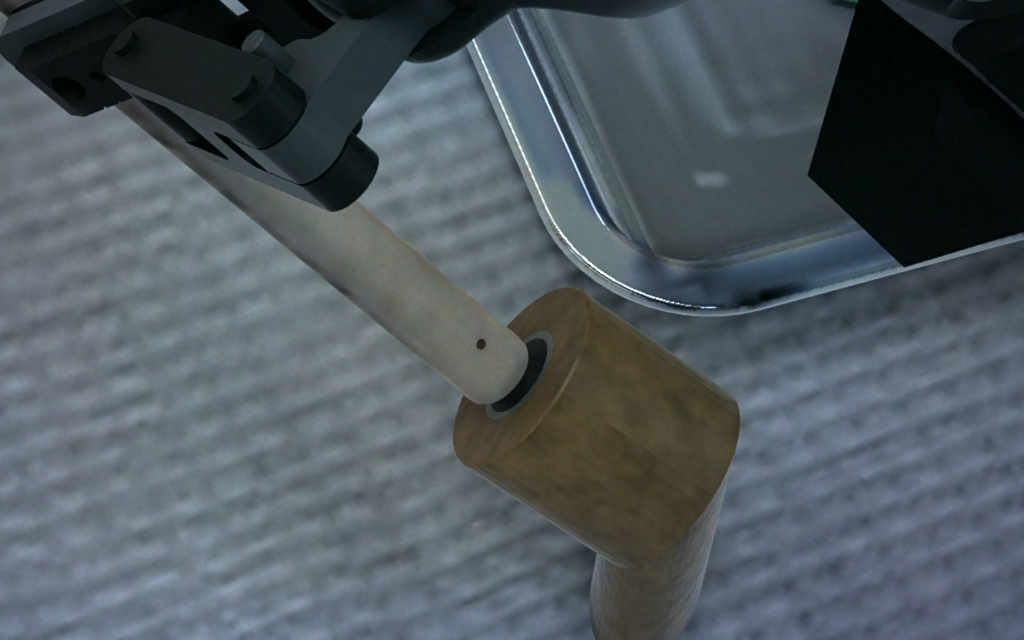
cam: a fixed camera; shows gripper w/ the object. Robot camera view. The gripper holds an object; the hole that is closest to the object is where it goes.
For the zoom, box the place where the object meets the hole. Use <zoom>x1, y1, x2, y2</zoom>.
<zoom>220, 210, 560, 550</zoom>
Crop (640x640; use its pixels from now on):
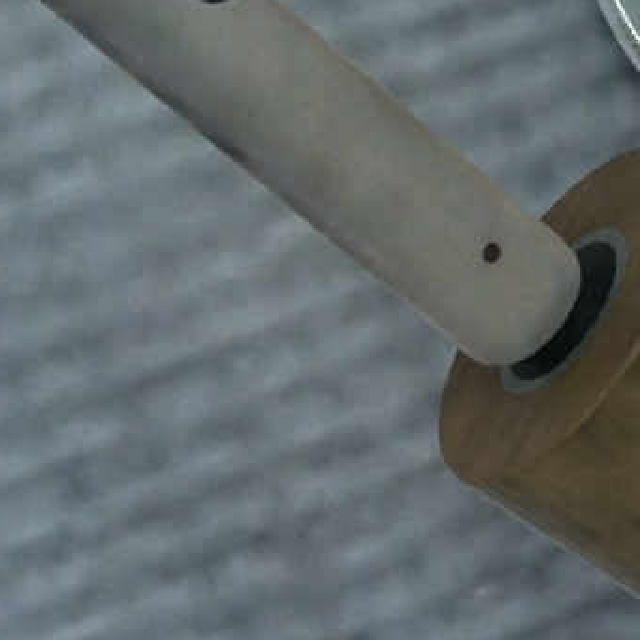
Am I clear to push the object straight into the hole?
No. Tilt the object's tail end 5° toward the bottom of the picture and 7° further from the camera, pivoting on its leading end. Shift the object 1.9 mm toward the top of the picture and 1.7 mm further from the camera. Then push it straight in.
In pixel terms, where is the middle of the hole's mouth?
[563, 311]
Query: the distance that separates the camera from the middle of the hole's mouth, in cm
73.9 cm
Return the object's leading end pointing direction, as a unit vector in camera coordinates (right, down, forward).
[0.66, 0.56, 0.49]
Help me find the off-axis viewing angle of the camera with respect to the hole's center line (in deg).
67
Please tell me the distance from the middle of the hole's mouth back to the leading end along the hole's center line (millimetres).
3.2
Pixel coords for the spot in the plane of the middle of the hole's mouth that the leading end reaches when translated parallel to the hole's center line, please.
[558, 329]
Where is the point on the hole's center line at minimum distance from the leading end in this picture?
[540, 295]
